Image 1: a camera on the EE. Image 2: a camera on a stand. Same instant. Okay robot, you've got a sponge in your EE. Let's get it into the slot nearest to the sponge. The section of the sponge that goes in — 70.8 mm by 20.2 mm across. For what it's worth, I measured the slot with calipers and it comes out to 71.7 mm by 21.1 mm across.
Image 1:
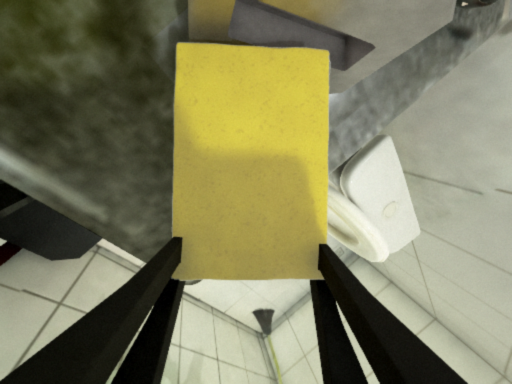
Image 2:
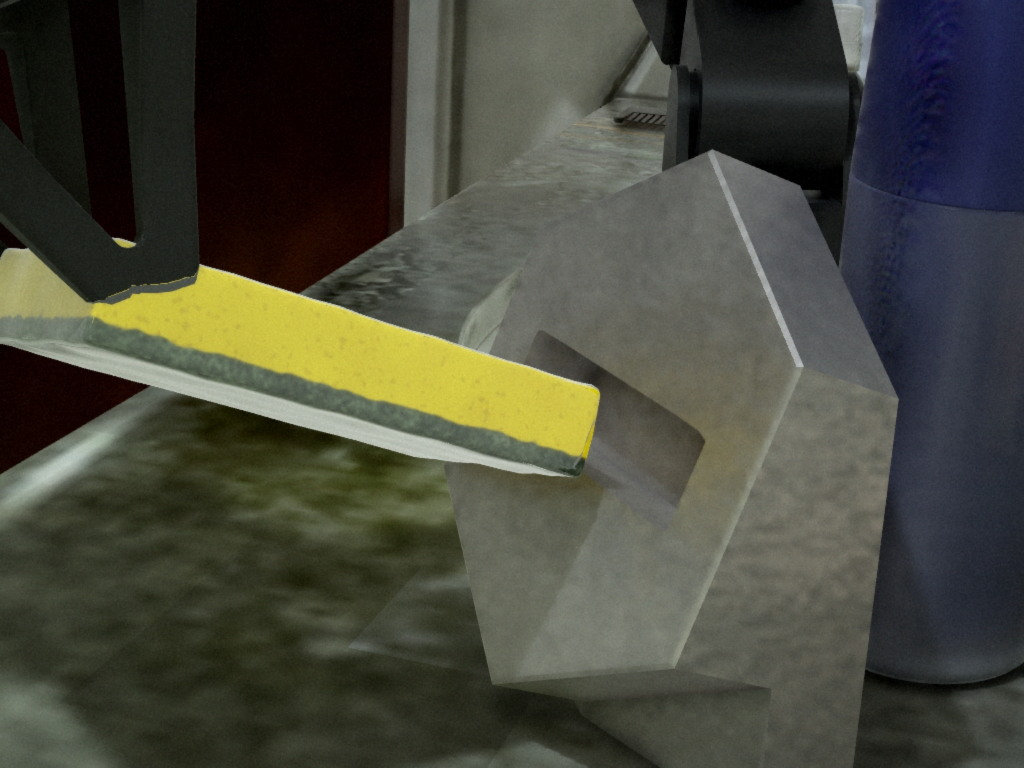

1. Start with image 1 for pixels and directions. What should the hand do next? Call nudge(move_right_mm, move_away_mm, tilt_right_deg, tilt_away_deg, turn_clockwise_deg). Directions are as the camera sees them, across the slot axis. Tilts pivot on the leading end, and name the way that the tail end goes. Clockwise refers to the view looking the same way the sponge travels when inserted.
nudge(24.6, 0.0, 0, 0, 17)
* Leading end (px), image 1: (253,58)
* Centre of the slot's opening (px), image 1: (303,41)
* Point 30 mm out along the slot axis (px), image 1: (303,103)
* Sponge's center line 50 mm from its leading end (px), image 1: (251,158)
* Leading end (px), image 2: (506,426)
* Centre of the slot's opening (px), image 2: (597,423)
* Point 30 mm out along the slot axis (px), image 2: (477,388)
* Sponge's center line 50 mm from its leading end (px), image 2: (304,368)
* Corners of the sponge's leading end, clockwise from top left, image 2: (437,377), (608,386), (586,483), (418,459)
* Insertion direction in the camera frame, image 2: [0.82, 0.24, 0.52]
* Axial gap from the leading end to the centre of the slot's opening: 6.7 mm
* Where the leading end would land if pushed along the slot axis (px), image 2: (530,433)
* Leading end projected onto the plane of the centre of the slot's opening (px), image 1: (253,45)
